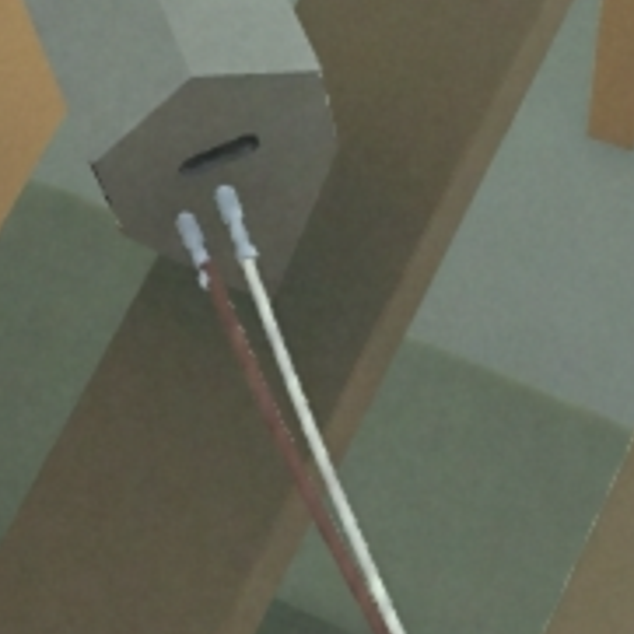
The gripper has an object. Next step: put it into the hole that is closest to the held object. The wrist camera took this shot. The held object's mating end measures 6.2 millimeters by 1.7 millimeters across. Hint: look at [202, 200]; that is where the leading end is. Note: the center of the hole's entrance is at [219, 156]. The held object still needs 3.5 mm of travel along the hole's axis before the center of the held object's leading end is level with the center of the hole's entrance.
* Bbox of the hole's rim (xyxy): [178, 134, 260, 177]
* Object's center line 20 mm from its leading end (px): [284, 394]
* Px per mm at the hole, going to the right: 11.3
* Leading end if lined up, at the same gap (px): [233, 187]
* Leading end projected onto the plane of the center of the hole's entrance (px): [188, 169]

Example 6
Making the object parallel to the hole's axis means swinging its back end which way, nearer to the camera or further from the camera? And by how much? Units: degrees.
4° nearer

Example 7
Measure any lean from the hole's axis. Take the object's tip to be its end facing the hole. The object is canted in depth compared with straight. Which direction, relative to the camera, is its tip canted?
Toward the camera

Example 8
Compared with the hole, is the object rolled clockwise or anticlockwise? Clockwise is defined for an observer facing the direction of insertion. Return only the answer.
Anticlockwise

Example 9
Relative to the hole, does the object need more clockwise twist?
Yes.
